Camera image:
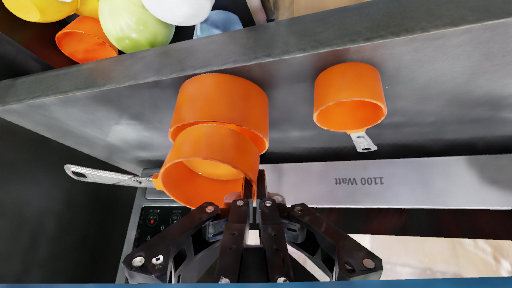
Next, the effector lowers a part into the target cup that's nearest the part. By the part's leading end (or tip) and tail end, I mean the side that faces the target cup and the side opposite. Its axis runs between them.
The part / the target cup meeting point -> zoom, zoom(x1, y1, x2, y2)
zoom(150, 60, 350, 260)
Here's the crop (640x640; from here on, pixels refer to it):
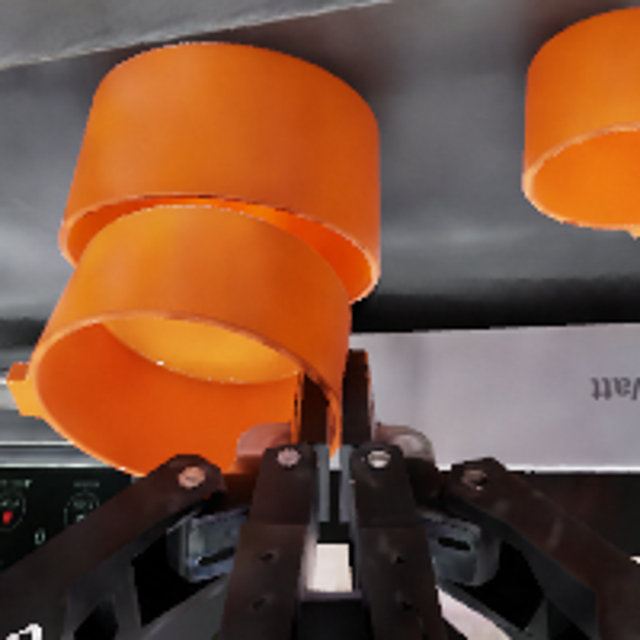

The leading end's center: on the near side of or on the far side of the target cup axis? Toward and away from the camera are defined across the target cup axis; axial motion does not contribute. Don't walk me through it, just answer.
near side

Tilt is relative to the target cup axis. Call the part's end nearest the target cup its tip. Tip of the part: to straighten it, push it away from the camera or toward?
Toward

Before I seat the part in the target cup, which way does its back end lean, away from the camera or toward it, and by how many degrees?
Toward the camera, by 19 degrees.
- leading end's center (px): (215, 301)
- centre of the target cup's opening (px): (221, 267)
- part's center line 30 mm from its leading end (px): (190, 398)
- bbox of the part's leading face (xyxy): [79, 201, 351, 380]
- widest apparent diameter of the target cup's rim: 304 px
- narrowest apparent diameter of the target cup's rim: 114 px
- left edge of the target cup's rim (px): (66, 248)
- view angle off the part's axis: 52 degrees
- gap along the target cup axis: 15.6 mm
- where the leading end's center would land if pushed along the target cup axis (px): (222, 245)
